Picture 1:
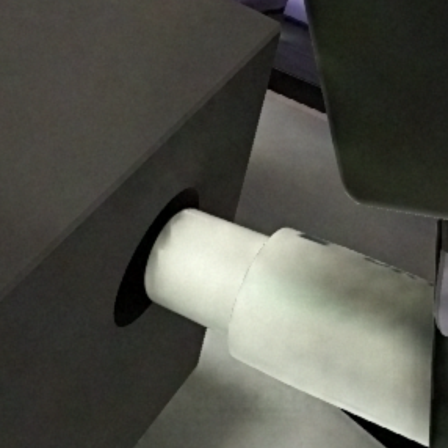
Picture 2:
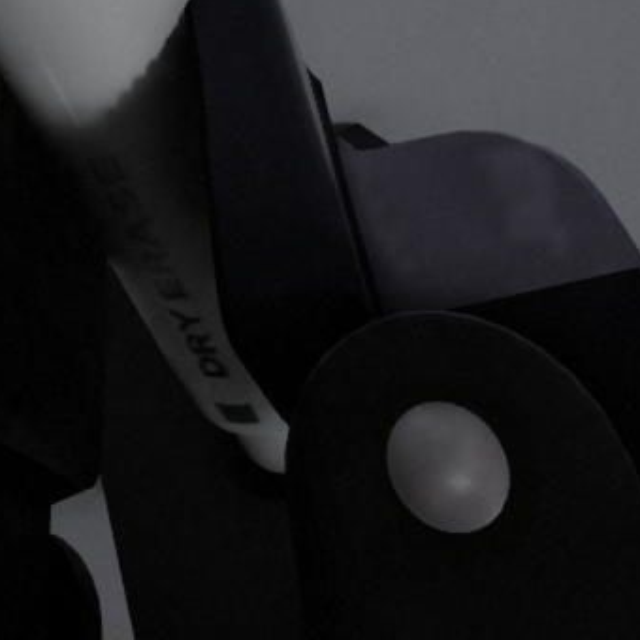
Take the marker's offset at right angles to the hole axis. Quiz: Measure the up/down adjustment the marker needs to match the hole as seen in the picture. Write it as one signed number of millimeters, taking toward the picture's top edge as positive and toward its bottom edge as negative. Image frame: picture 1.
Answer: -1.2 mm
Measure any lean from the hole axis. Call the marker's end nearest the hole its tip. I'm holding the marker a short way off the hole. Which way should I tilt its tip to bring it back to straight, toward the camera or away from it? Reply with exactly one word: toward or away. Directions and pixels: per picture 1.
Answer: toward
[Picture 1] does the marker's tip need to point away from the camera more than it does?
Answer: no
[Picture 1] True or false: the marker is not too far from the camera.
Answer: True
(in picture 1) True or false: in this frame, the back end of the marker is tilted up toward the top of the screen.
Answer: True
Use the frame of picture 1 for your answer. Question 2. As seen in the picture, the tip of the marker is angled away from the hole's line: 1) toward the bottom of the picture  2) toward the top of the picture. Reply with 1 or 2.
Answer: 1
